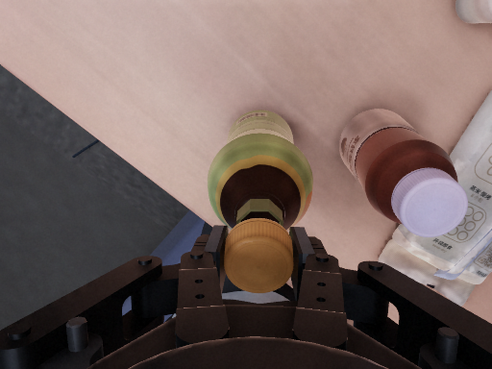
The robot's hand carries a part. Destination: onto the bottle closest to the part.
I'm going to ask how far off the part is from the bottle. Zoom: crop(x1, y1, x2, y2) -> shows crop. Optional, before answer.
crop(180, 170, 310, 300)
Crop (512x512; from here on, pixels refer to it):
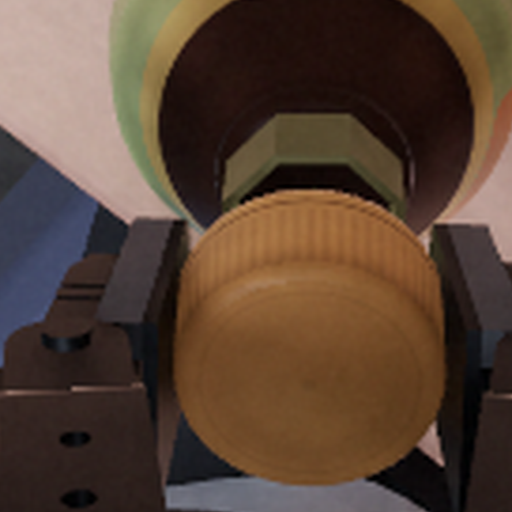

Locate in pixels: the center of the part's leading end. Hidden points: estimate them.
(309, 299)

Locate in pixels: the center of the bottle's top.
(313, 237)

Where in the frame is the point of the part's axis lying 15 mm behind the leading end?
(308, 377)

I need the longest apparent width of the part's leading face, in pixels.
263 px

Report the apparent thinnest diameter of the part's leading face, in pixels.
220 px

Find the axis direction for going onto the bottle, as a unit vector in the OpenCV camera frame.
[0.04, -0.37, 0.93]

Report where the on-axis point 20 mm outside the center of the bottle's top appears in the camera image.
(312, 318)

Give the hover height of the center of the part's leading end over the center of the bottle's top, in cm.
2.08 cm

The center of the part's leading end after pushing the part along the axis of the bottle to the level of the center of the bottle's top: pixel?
(311, 217)

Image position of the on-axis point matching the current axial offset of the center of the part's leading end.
(312, 321)

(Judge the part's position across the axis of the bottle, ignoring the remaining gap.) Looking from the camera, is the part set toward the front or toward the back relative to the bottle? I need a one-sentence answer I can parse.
It is set toward the front.

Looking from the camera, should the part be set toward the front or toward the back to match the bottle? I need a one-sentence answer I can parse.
It should be set toward the back.

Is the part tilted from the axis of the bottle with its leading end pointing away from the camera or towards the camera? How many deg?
Towards, 3°

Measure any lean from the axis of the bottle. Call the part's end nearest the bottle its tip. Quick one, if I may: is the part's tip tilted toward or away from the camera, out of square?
Toward

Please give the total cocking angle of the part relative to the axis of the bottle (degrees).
3°
